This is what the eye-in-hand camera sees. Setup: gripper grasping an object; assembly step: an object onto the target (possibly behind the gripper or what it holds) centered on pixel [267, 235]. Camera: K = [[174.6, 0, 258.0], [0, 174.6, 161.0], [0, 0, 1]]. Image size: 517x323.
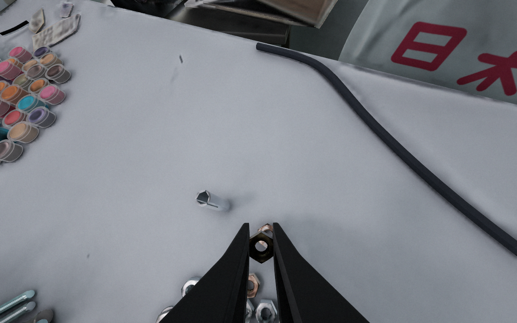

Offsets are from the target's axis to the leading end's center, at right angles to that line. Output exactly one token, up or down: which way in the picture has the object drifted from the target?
down
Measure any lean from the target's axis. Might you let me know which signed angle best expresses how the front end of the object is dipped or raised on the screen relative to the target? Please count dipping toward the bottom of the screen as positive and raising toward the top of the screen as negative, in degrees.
-10.7°
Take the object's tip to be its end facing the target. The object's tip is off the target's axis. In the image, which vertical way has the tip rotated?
Up
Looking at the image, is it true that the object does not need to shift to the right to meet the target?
No
